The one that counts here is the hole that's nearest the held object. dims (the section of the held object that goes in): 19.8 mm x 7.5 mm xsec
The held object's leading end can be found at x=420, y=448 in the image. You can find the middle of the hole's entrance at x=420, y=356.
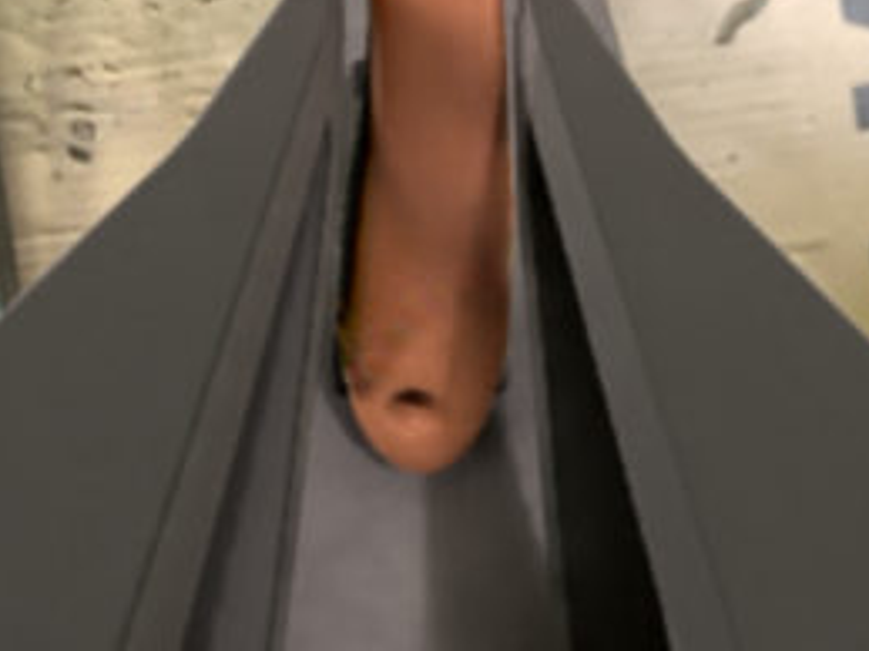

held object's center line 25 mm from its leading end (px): x=422, y=294
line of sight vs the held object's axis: 34°
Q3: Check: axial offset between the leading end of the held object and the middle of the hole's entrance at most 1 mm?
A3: yes
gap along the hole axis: 0 mm
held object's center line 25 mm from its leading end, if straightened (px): x=422, y=298
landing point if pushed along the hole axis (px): x=419, y=449
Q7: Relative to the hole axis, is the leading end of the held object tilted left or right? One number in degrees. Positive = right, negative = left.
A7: 0
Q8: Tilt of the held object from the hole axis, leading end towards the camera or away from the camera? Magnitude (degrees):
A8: towards, 1°
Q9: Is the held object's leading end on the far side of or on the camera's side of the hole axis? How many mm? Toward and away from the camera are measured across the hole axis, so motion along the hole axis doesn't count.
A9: camera's side, 12 mm
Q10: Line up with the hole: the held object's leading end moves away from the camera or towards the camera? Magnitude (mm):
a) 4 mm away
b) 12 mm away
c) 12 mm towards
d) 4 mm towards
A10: b
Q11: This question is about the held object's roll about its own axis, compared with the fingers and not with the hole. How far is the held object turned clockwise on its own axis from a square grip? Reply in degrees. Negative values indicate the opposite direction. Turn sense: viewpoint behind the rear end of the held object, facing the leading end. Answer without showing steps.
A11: 6
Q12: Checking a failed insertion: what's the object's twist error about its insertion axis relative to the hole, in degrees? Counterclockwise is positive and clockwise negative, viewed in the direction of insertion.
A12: -8°
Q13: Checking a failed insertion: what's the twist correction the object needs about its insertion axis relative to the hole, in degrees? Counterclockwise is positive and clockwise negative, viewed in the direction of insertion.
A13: 8°
